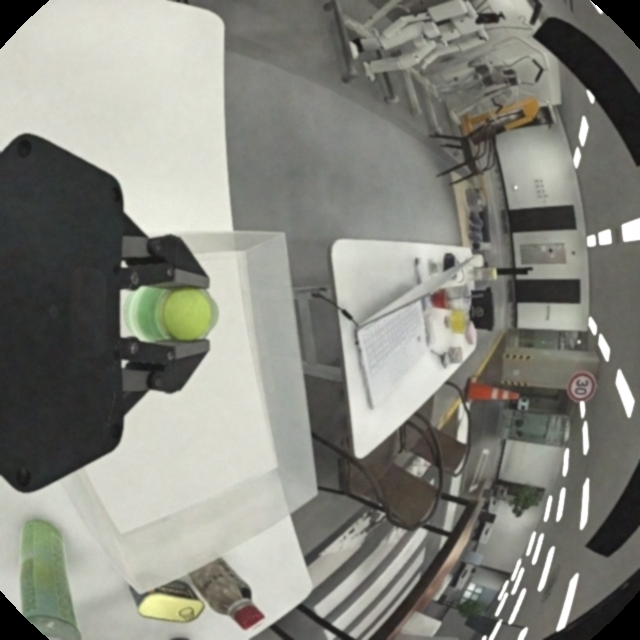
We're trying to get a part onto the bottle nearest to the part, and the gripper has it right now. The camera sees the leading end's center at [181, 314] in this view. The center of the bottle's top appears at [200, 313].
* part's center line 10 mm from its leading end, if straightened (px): [186, 314]
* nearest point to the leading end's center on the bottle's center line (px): [203, 314]
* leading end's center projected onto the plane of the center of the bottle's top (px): [178, 314]

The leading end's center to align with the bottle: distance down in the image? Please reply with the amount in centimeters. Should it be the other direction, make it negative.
-0.05

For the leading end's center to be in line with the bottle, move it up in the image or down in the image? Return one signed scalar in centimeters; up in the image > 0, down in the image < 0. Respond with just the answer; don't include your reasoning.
0.05

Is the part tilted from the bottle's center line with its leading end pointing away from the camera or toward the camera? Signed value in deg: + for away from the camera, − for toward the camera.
0
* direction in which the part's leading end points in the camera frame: [-0.71, -0.01, 0.70]

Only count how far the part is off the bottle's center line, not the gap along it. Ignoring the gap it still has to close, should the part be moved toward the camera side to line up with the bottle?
No

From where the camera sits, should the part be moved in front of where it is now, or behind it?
behind
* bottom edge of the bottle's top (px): [200, 334]
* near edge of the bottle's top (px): [181, 313]
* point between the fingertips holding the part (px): [189, 314]
